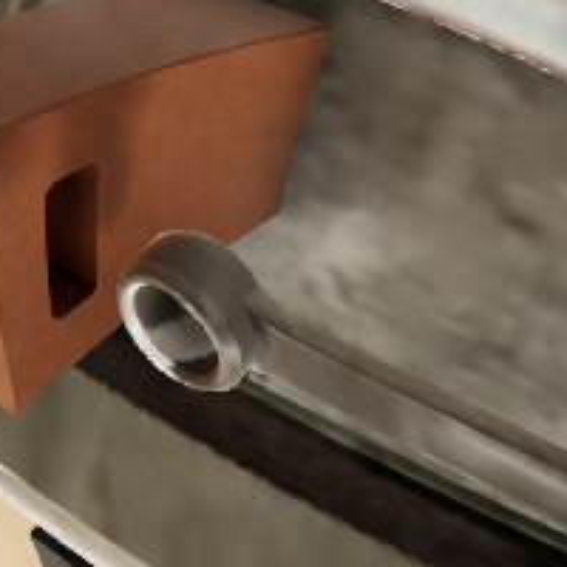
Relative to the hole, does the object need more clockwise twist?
Yes.
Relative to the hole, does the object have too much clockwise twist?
No.
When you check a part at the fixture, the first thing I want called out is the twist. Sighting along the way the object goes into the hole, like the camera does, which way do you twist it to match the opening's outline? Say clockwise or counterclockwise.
clockwise
